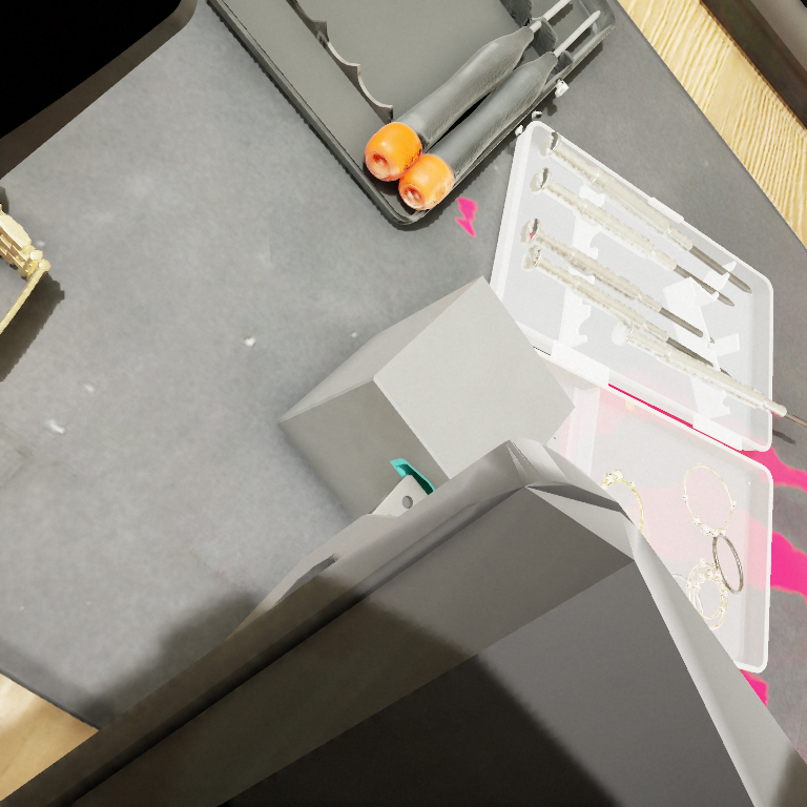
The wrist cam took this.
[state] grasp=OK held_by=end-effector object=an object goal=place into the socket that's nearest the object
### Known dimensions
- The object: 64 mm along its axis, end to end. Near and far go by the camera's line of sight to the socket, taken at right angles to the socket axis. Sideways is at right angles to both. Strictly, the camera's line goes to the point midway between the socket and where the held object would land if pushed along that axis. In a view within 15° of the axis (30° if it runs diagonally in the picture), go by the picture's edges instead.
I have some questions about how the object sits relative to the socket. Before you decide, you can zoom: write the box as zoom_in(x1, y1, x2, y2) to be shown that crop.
zoom_in(370, 410, 490, 530)
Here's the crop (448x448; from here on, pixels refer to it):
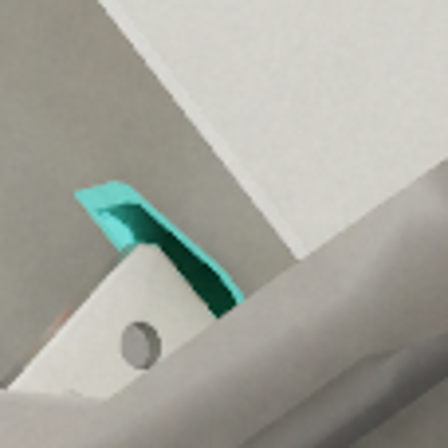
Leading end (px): [186, 286]
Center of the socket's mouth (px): [192, 288]
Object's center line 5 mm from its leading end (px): [123, 358]
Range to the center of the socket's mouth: 13.0 cm
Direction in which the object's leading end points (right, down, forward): [0.59, -0.60, 0.54]
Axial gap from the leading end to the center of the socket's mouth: 1 mm
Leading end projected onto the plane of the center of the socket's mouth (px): [204, 267]
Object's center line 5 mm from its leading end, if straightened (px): [122, 357]
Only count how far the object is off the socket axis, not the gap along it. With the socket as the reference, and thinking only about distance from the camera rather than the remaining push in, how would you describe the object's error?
Closer to the camera than the target
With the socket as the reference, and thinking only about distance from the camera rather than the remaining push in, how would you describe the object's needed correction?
Further from the camera
